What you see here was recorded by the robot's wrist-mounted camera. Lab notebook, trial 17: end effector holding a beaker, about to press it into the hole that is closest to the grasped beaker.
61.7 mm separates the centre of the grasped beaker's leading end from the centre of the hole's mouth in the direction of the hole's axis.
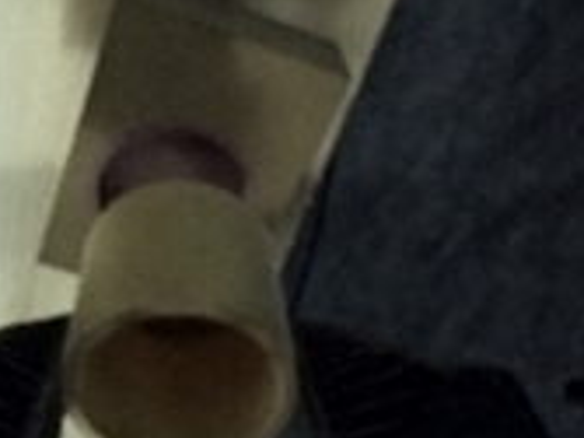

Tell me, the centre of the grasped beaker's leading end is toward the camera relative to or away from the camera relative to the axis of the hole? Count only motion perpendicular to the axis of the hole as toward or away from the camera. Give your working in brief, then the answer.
Leading end at (178, 263), hole at (172, 199)
Gap along the axis ≈ 61.7 mm
Pushed straight in, it lands at (183, 170)
Its miss has a component of 29.7 px toward the camera
Scale that way ≈ 2.32 px/mm
Offset = 29.7 / 2.32 = 12.8 mm
So: toward
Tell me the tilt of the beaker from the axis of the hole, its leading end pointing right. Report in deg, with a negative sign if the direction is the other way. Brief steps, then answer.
Leading end at (178, 263)
50 mm back along its center line: (178, 376)
If it were straight, that would be at (172, 375)
The difference has a component of 5.7 px right
At about 3.99 px/mm, that's 5.7 / 3.99 = 1.4 mm
Its back end leans asin(1.4 / 50) = 2° that way, so its leading end points left
So: -2
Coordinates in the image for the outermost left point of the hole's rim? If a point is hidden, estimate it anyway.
(96, 194)
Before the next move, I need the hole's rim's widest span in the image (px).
152 px
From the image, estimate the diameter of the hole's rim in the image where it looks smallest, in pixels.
133 px
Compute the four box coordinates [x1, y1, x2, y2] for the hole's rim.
[96, 129, 249, 262]
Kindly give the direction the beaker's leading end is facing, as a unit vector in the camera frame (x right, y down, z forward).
[0.04, -0.58, 0.81]
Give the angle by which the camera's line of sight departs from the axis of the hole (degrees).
29°
